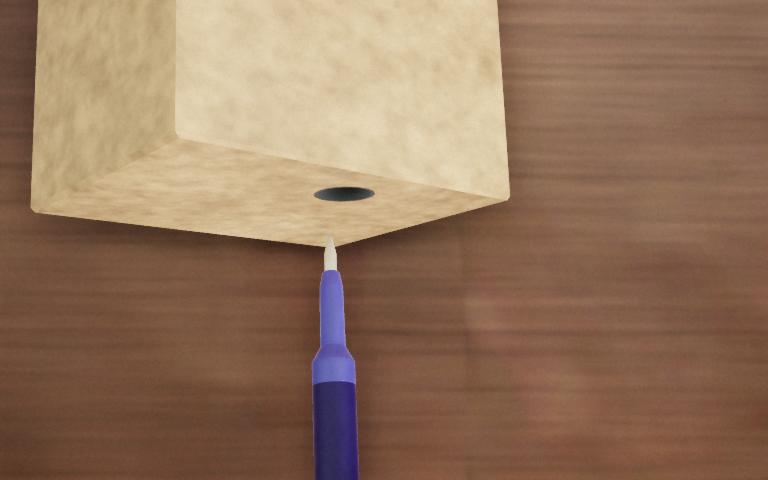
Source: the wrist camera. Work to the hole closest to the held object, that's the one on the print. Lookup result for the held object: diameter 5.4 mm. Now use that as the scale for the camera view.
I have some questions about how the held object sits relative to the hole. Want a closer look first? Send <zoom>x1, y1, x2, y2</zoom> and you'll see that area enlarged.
<zoom>160, 140, 470, 450</zoom>
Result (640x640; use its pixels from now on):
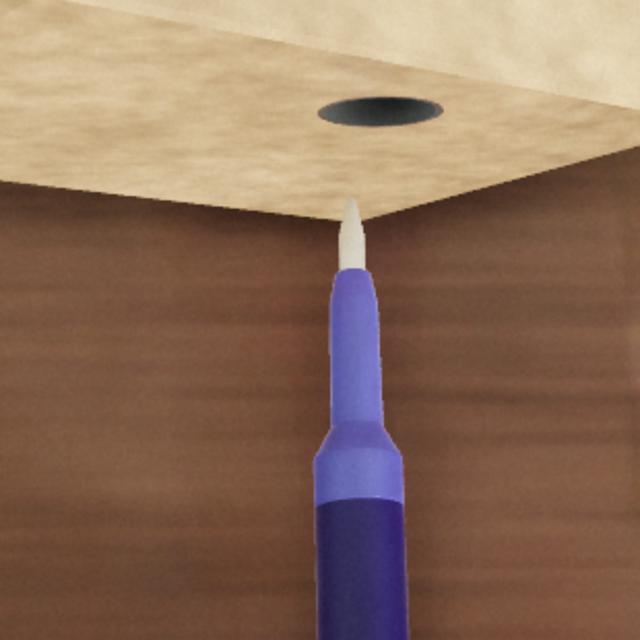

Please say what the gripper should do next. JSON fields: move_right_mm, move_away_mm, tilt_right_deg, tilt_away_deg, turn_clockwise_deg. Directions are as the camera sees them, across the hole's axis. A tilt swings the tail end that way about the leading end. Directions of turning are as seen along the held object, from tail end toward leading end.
{"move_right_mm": 2.1, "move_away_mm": -2.7, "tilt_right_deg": 0, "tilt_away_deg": 11, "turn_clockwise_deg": 0}

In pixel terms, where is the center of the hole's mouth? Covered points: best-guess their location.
[380, 112]

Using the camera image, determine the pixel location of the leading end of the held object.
[350, 199]

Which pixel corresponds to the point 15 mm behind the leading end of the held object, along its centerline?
[357, 427]

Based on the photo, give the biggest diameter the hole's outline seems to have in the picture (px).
114 px

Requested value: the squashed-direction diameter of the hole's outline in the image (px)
28 px

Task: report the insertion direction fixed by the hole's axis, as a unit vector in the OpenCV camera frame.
[-0.04, -0.98, 0.19]

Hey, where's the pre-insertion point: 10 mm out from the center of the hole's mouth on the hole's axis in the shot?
[385, 268]

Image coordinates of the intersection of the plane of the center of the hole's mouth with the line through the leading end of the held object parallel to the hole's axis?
[348, 123]

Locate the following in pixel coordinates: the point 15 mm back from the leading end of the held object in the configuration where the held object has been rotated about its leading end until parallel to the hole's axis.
[357, 435]

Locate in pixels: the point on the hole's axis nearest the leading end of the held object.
[383, 190]

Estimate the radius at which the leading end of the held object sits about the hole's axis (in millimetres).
3.4 mm
